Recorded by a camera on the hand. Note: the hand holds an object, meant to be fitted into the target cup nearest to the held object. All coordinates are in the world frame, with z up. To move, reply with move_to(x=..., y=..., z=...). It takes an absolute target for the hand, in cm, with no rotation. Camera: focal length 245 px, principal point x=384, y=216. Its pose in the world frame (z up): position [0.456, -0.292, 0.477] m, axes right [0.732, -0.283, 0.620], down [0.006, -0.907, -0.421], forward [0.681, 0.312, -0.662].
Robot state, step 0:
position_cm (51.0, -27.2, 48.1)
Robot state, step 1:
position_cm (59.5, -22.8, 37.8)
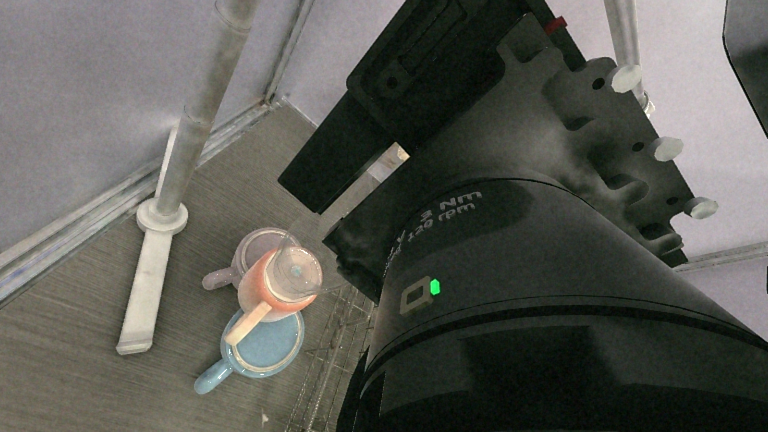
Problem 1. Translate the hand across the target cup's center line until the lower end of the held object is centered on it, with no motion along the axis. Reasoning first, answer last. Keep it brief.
Now at (59.5, -22.8, 37.8)
Move by (-0.3, 0.7, 0.0)
x: 59.5 - 0.3 = 59.2
y: -22.8 + 0.7 = -22.1
z: 37.8 + 0.0 = 37.8
Answer: move_to(x=59.2, y=-22.1, z=37.8)
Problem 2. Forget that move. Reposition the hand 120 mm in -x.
move_to(x=47.5, y=-22.8, z=37.8)
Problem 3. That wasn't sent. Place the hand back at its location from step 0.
move_to(x=51.0, y=-27.2, z=48.1)
